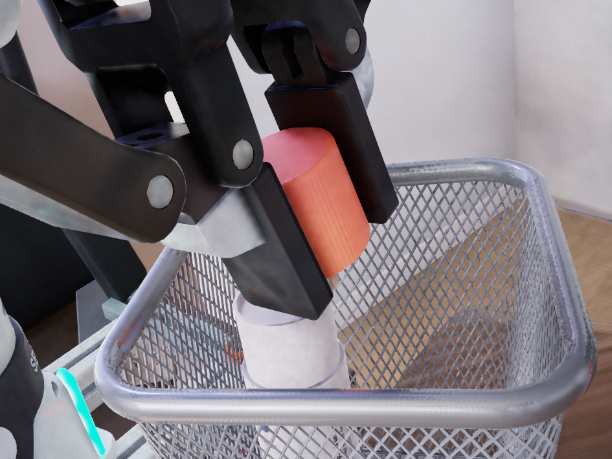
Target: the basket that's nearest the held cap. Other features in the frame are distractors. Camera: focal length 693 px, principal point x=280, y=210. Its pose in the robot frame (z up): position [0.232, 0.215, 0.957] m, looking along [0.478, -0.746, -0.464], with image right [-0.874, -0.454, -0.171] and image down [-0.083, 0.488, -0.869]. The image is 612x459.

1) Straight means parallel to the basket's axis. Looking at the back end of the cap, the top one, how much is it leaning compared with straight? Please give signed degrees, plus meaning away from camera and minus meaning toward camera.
-4°

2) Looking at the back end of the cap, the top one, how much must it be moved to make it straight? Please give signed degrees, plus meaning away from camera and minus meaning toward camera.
+4°

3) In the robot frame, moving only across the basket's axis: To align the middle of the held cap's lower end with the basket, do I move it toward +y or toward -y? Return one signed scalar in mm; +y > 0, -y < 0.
-4.3

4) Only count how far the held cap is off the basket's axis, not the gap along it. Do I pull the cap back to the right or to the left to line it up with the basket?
right

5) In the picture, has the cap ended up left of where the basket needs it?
Yes

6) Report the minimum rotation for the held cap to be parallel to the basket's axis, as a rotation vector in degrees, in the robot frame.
[9, -9, 0]

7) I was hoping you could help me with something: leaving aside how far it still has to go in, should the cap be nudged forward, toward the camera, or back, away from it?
back

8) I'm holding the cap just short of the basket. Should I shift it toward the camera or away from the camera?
I should shift it away from the camera.

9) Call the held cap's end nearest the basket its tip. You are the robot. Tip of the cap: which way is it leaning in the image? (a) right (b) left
a

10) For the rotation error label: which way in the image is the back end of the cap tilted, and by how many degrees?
Left, 12°

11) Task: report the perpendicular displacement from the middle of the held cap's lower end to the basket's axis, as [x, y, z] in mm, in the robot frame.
[-4.5, -4.3, 0.0]

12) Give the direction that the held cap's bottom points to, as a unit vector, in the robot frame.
[-0.15, -0.15, -0.98]
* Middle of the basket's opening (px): x=343, y=253
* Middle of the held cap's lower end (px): x=315, y=246
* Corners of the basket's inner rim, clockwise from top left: x=215, y=180, x=523, y=158, x=581, y=391, x=91, y=387
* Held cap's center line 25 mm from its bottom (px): x=276, y=159
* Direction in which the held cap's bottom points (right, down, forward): [0.37, 0.79, 0.49]
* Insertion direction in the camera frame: [0.17, 0.87, 0.46]
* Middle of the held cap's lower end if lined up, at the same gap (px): x=340, y=239
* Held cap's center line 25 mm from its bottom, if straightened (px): x=299, y=149
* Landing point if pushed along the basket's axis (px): x=318, y=261
